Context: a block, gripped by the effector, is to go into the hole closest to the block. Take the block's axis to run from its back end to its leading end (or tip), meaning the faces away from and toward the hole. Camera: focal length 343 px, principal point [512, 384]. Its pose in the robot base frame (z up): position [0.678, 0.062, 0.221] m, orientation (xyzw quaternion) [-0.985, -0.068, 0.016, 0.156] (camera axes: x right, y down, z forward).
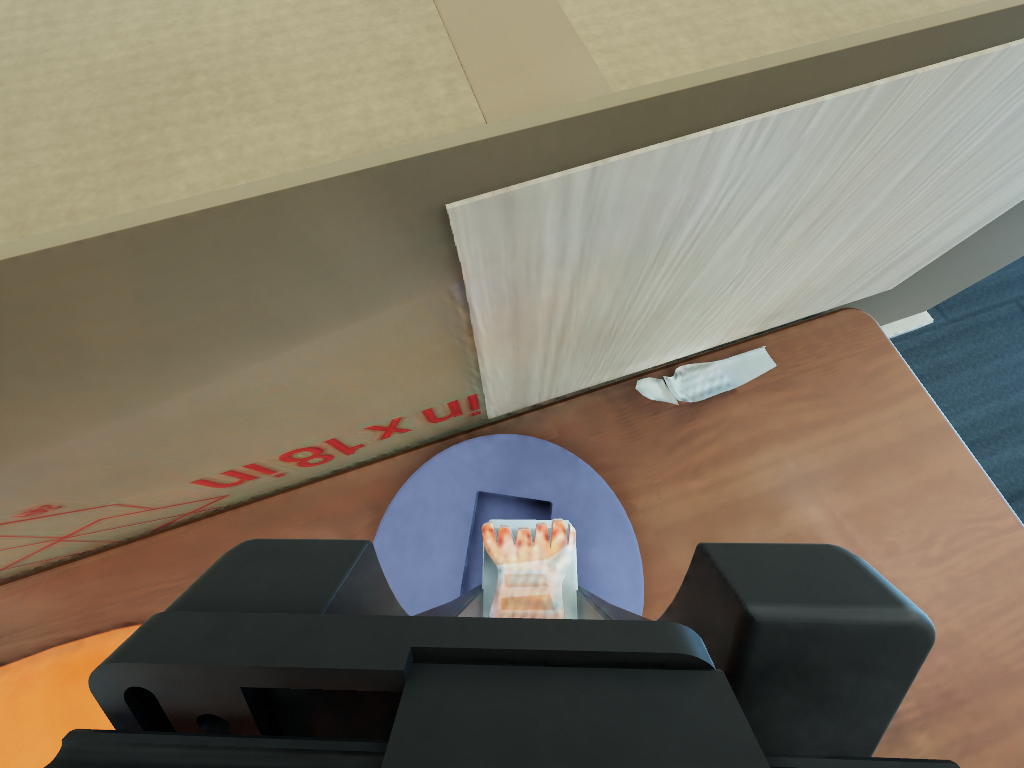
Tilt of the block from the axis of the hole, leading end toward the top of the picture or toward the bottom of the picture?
Up

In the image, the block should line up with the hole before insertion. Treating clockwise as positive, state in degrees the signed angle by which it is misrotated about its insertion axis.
-7.8°

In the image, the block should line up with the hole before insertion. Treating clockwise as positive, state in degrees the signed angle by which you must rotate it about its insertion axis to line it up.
+7.8°

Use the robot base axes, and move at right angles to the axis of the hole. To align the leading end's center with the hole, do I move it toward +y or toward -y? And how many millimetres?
6.8 mm +y

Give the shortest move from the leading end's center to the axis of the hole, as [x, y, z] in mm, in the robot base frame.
[-12.5, 6.8, 0.0]

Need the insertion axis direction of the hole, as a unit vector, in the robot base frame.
[0.00, 0.00, -1.00]

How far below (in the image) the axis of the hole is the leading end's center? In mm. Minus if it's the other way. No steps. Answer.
8.5

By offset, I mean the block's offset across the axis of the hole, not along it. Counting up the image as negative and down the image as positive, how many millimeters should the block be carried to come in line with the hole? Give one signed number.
-8.5 mm
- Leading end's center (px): [529, 601]
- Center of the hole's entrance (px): [504, 571]
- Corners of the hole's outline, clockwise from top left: [476, 490], [552, 501], [536, 664], [450, 649]
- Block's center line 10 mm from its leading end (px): [529, 611]
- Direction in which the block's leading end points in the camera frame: [0.04, 0.23, 0.97]

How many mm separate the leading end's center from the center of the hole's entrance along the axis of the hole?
Hard to tell from nearly end-on: roughly 6 to 26 mm. A look from the side would help.
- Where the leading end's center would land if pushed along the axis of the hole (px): [528, 591]
